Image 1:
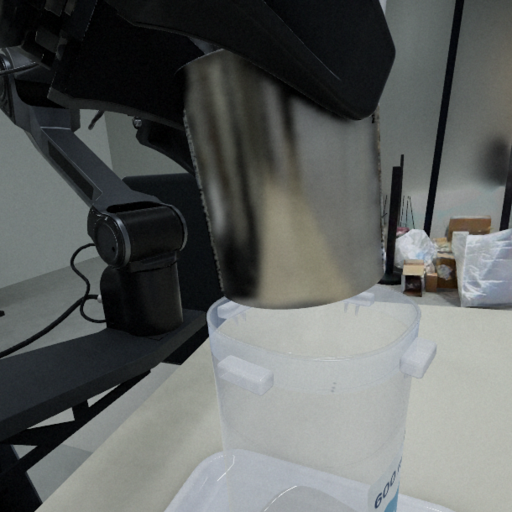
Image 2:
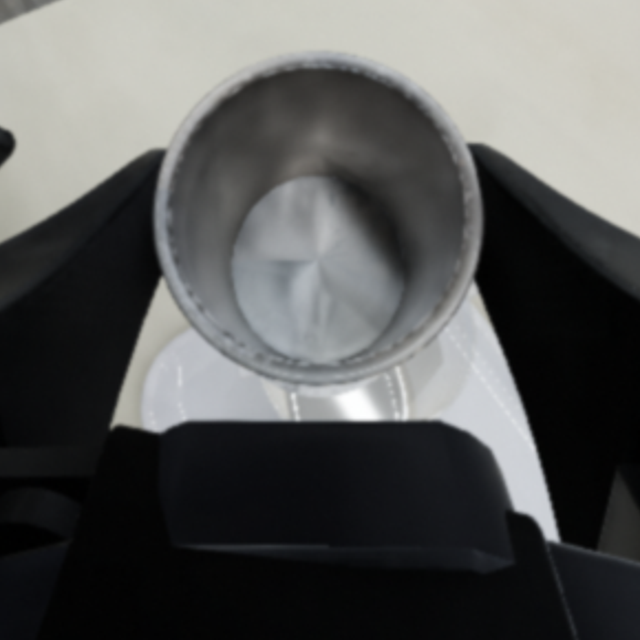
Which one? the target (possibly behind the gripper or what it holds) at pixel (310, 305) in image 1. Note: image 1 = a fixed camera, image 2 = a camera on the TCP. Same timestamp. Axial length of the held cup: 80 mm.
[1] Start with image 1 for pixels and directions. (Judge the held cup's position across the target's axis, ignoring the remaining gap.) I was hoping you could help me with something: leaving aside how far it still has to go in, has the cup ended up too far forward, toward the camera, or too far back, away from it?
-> back
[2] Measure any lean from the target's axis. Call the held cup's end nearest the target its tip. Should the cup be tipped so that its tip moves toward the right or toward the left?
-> Its tip should move toward the left.
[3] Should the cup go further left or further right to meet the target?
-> right
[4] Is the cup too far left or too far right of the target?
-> left
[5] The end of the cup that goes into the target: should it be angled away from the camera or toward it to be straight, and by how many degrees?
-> Toward the camera, 6°
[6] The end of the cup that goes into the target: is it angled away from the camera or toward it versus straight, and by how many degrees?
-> Away from the camera, 6°
